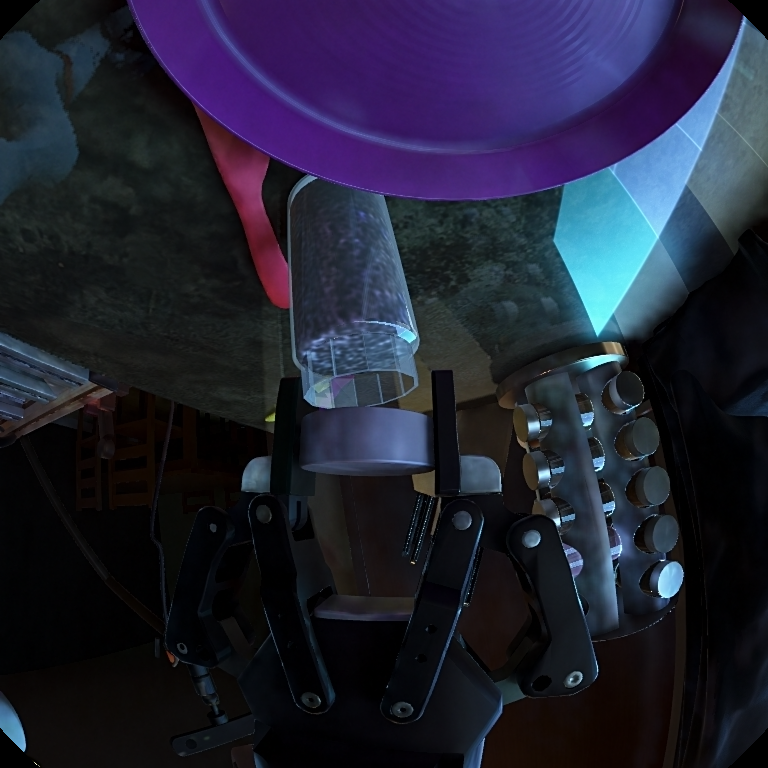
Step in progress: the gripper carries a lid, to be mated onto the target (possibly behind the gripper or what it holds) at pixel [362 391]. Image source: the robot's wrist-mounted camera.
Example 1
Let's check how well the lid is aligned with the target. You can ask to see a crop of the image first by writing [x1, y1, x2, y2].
[240, 280, 460, 500]
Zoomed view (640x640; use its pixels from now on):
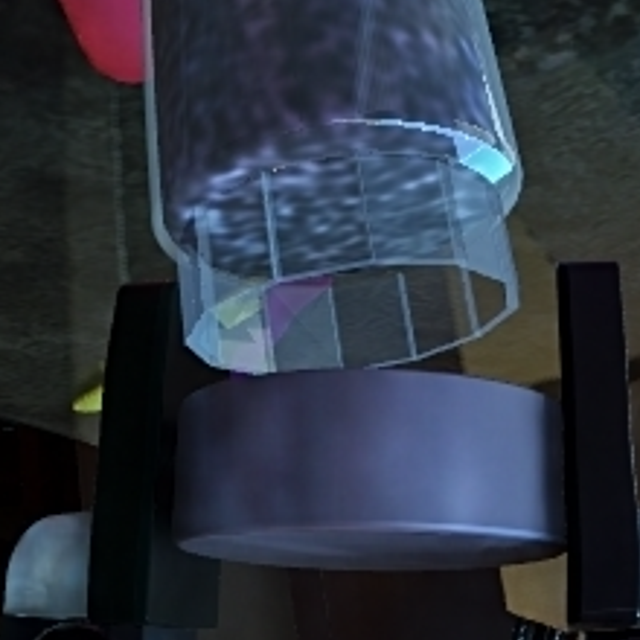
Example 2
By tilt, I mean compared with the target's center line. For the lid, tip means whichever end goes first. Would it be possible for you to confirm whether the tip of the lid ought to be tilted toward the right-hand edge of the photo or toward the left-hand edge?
It ought to be tilted toward the left-hand edge.
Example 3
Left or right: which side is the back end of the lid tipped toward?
Left
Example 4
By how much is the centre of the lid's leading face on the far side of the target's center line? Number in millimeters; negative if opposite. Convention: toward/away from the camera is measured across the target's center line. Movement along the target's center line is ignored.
5
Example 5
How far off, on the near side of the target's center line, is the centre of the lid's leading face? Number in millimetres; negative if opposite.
-5
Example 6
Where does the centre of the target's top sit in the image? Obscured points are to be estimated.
(355,325)
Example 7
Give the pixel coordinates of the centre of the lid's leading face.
(373,419)
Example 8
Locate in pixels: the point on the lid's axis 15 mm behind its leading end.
(371,554)
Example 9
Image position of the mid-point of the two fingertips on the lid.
(374,287)
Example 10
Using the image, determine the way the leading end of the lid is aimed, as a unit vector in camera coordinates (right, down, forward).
[0.01, -0.94, 0.34]
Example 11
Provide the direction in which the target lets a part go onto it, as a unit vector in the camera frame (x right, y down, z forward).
[-0.16, -0.93, 0.33]
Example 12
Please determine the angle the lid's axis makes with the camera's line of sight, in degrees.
77 degrees
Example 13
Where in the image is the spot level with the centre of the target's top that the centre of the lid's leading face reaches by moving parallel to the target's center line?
(360,338)
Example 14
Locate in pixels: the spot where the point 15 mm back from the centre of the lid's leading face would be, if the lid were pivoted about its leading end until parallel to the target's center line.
(395,553)
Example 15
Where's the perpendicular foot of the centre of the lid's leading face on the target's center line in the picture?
(368,410)
